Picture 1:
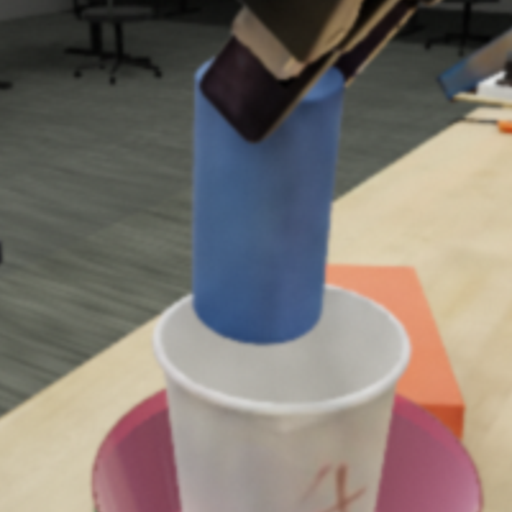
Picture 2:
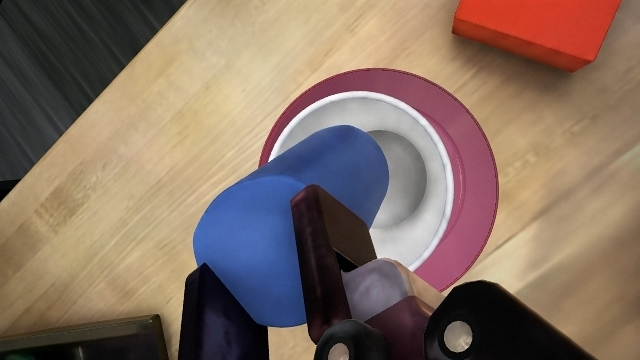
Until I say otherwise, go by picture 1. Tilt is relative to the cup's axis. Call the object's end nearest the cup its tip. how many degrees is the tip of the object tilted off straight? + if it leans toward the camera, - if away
-11°
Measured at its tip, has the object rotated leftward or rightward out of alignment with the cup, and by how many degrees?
Leftward, 3°
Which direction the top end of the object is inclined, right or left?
It is inclined to the right.
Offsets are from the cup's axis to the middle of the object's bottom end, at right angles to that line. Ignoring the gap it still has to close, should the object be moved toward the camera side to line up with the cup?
Yes
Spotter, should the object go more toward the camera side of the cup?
Yes
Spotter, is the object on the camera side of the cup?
No
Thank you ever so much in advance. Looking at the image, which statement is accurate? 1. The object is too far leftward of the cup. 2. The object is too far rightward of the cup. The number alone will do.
1
